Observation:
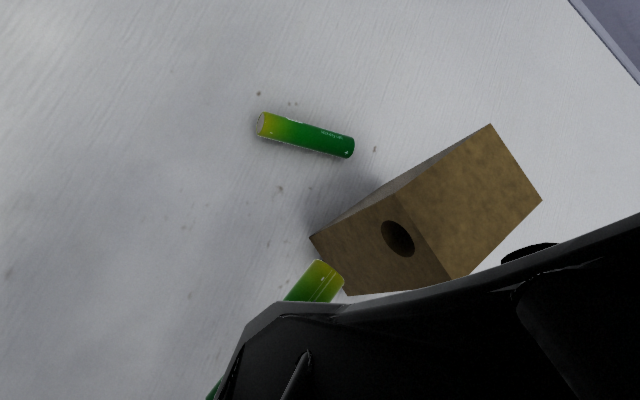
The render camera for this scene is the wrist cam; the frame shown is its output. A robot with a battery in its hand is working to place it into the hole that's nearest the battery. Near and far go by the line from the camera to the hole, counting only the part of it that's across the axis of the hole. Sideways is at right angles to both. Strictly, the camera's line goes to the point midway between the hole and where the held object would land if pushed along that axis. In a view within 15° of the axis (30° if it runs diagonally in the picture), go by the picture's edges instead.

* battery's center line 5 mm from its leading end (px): [319, 284]
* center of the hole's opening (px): [397, 239]
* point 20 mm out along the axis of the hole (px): [350, 277]
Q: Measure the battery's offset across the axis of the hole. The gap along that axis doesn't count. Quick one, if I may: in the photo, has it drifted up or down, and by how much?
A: Up, 5 mm
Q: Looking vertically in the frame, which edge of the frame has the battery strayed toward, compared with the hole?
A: The top edge
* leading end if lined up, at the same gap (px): [337, 287]
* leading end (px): [330, 269]
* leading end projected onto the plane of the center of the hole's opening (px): [392, 221]
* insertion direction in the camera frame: [0.74, -0.49, 0.45]
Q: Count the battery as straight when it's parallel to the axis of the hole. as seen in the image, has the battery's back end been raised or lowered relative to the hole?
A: it's been lowered.
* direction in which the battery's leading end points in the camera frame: [0.61, -0.73, 0.30]
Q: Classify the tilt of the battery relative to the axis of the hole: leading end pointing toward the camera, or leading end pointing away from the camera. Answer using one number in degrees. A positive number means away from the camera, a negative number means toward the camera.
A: -12
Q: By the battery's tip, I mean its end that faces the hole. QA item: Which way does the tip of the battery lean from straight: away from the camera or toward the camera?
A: The tip leans 12° toward the camera.
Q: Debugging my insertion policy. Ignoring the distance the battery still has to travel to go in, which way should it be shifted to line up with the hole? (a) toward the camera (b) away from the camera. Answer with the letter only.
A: b
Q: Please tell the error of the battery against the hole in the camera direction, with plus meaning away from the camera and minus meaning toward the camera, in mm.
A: -4 mm
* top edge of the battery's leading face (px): [315, 257]
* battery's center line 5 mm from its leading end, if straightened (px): [316, 280]
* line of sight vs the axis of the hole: 58°
